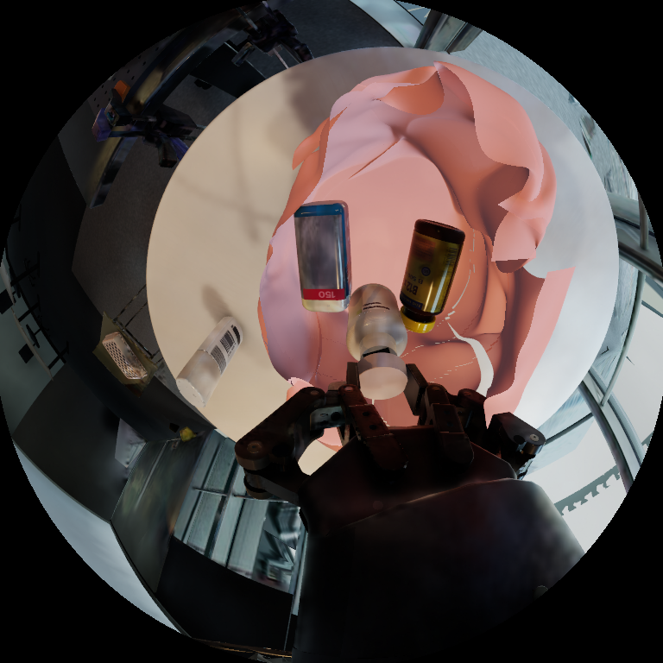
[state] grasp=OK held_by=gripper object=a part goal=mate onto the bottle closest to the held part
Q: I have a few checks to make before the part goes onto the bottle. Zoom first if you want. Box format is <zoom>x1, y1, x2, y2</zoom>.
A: <zoom>310, 310, 410, 410</zoom>
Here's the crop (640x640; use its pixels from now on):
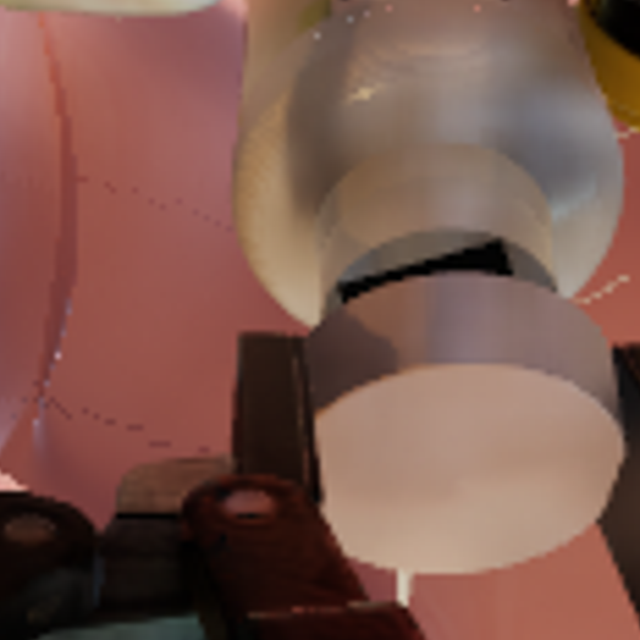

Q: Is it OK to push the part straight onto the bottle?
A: No. Swing the part's back end 4° toward the viewer, pivoting on its leading end. Move the part 1.9 mm away from the viewer. Then push it straight on.
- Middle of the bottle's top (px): (441, 323)
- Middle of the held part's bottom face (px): (449, 390)
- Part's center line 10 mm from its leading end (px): (454, 457)
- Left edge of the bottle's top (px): (320, 336)
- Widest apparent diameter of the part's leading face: 328 px
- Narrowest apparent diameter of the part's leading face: 216 px
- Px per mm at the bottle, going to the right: 8.0
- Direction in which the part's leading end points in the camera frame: [0.09, -0.63, 0.77]
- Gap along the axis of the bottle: 13.9 mm
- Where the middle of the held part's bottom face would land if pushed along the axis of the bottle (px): (441, 311)
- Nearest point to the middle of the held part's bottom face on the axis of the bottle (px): (449, 402)
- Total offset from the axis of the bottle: 1.9 mm
